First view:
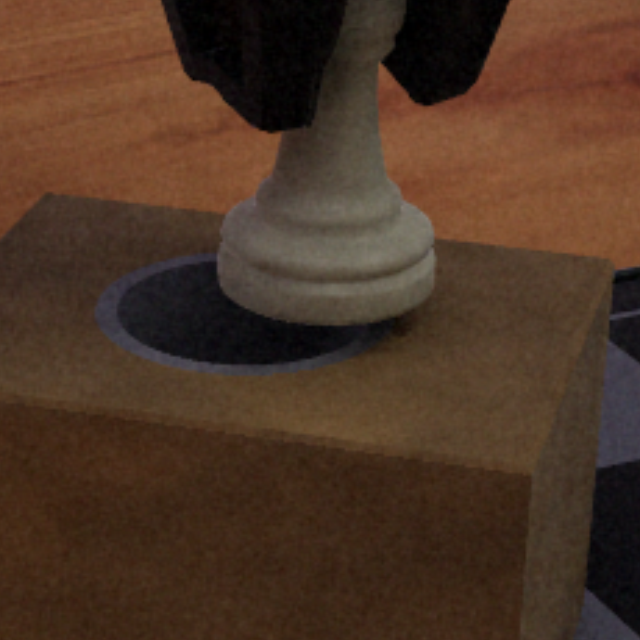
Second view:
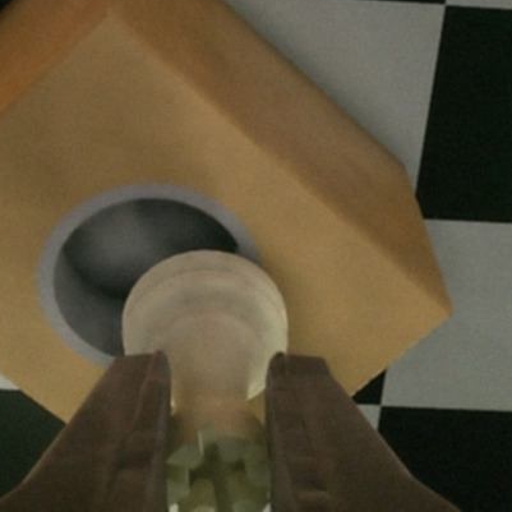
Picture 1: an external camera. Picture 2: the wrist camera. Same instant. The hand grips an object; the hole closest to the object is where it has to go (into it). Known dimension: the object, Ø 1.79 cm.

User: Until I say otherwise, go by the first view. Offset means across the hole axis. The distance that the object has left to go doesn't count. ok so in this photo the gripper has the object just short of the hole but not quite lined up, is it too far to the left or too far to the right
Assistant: too far to the right
